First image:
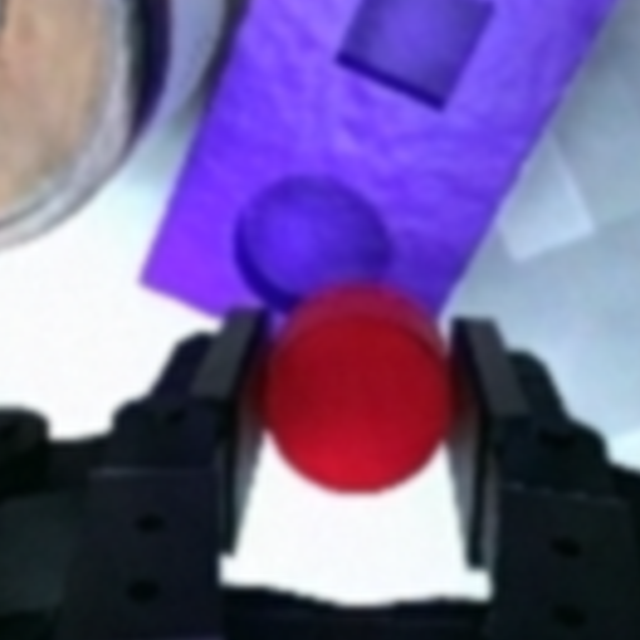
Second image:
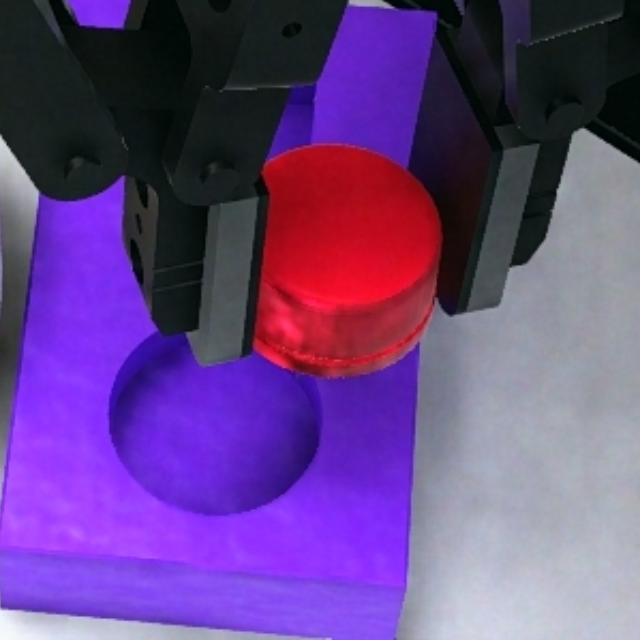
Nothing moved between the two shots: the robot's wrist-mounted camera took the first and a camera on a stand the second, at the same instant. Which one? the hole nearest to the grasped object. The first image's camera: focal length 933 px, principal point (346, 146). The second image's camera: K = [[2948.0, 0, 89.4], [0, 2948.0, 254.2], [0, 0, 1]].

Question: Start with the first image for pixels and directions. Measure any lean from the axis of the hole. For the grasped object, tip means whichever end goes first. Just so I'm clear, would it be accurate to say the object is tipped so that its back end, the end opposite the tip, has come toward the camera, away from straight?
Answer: Yes

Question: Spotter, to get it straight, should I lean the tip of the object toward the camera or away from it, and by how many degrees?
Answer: Toward the camera, 11°

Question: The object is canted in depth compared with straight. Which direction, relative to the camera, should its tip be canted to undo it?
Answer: Toward the camera

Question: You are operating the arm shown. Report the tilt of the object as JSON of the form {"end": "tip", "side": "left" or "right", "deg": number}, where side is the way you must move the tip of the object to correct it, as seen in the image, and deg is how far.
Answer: {"end": "tip", "side": "right", "deg": 3}

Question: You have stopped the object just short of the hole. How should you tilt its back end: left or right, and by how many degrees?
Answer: Left, 3°

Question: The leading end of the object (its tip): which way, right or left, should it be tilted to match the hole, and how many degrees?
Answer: Right, 3°

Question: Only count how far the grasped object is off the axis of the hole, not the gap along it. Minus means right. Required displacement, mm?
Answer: 15 mm

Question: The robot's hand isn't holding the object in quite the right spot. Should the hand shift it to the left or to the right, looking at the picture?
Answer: It should shift it to the left.

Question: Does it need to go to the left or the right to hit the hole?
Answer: left
